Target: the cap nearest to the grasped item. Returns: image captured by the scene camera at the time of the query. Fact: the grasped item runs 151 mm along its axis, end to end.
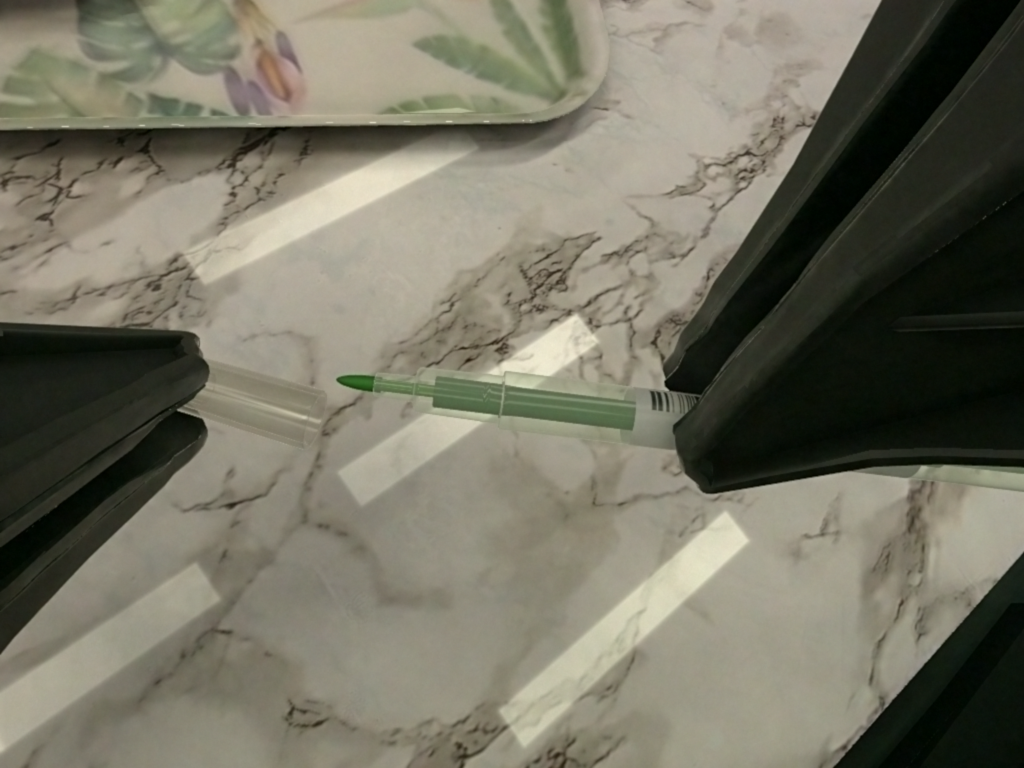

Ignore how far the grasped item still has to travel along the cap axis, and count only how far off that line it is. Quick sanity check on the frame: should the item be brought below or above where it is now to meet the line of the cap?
Below
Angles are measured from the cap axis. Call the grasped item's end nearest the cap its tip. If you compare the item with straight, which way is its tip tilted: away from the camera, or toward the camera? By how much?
Toward the camera, 3 degrees
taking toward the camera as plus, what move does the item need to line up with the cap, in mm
-5.1 mm
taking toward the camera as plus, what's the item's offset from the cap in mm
+5.1 mm
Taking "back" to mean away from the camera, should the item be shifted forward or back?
back
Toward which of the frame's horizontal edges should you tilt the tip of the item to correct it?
Toward the top edge
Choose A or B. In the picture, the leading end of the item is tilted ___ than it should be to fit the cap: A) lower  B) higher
A
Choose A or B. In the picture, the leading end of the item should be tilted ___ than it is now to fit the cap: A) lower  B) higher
B
